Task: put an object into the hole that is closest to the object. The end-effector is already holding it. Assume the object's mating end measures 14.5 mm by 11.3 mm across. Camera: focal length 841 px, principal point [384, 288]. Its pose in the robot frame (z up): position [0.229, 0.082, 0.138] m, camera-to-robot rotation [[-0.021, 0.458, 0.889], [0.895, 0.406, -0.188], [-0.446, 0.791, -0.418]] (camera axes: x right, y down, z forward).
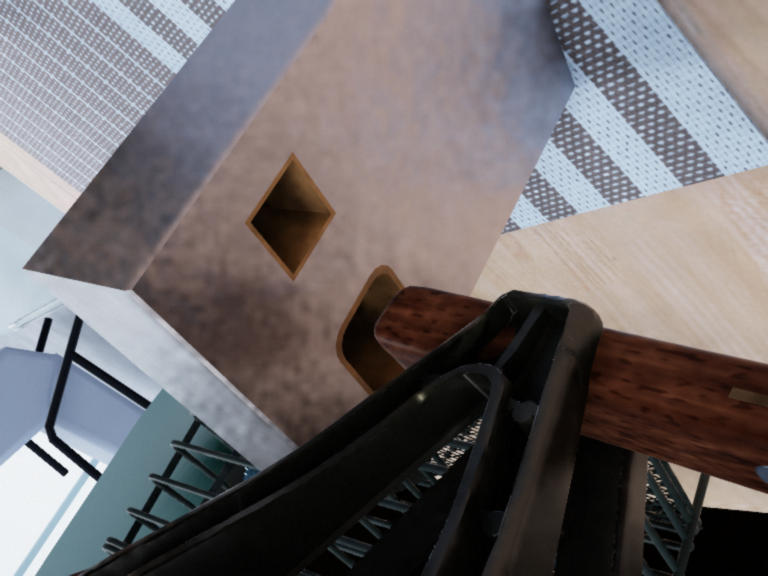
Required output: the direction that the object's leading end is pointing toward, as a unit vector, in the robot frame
[0.65, -0.74, -0.16]
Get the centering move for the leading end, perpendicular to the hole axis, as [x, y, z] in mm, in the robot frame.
[7.1, 4.0, -2.2]
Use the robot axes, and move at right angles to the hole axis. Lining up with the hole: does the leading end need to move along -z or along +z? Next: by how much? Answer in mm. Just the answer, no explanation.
-z, 2 mm
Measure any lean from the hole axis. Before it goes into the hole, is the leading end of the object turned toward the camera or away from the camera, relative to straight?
away
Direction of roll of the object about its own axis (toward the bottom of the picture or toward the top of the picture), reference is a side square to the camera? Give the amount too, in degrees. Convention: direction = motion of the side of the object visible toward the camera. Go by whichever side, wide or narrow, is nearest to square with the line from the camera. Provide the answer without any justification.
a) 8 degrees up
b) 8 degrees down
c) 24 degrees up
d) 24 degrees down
c
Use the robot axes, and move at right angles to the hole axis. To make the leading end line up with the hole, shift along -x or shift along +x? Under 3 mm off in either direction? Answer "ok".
+x
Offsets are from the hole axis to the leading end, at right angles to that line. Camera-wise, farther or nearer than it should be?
Nearer
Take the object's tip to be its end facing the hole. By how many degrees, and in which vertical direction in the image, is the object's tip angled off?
3° up
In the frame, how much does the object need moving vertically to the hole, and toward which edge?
2 mm, toward the bottom edge
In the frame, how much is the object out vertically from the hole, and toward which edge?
2 mm, toward the top edge
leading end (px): [408, 331]
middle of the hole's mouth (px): [385, 338]
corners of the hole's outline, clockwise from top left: [382, 264], [428, 331], [388, 409], [335, 347]
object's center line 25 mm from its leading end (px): [525, 364]
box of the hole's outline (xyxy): [335, 264, 428, 409]
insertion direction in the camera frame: [-0.79, -0.13, 0.60]
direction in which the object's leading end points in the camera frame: [-0.61, -0.13, 0.78]
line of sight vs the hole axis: 54 degrees
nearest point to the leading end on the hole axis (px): [433, 348]
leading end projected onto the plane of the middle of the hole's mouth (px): [358, 322]
